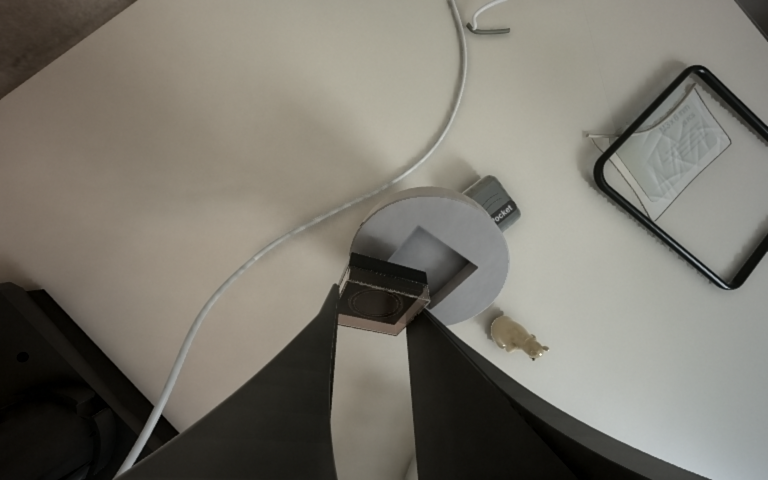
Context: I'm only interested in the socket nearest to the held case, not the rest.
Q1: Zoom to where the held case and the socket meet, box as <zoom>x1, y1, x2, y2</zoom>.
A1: <zoom>230, 150, 560, 480</zoom>
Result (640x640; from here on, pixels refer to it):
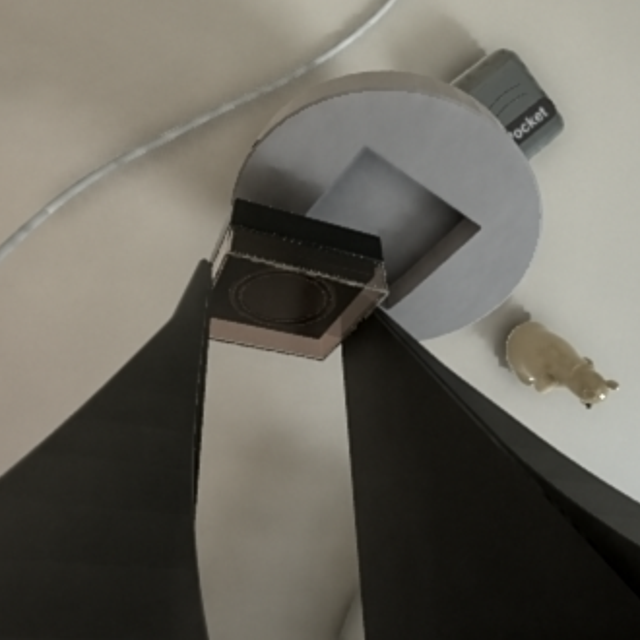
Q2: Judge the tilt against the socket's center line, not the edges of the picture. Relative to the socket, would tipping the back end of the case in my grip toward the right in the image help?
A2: No
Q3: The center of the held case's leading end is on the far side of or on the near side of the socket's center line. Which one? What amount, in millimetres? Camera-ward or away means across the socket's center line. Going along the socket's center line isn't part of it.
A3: Far side, 4.8 mm
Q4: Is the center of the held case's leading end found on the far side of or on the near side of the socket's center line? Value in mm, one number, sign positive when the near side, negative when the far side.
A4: -4.8
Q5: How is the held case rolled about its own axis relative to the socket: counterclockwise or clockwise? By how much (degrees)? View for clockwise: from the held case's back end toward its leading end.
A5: Counterclockwise, 12°
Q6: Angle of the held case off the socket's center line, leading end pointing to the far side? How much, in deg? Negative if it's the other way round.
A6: -15
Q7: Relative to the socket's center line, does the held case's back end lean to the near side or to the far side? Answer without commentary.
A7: Far side
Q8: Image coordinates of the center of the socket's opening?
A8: [377, 236]
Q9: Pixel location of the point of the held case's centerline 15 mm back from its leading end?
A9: [282, 306]
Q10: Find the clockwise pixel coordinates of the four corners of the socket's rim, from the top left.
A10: [364, 144], [484, 228], [388, 311], [281, 243]
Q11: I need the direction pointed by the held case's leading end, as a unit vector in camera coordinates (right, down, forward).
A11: [0.02, -0.68, 0.74]
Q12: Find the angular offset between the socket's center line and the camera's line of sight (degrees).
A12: 35°
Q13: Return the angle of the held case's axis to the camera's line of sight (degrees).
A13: 54°
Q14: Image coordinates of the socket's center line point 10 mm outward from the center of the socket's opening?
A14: [378, 256]
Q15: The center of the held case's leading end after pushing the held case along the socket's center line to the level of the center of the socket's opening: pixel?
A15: [290, 237]
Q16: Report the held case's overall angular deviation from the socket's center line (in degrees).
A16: 17°
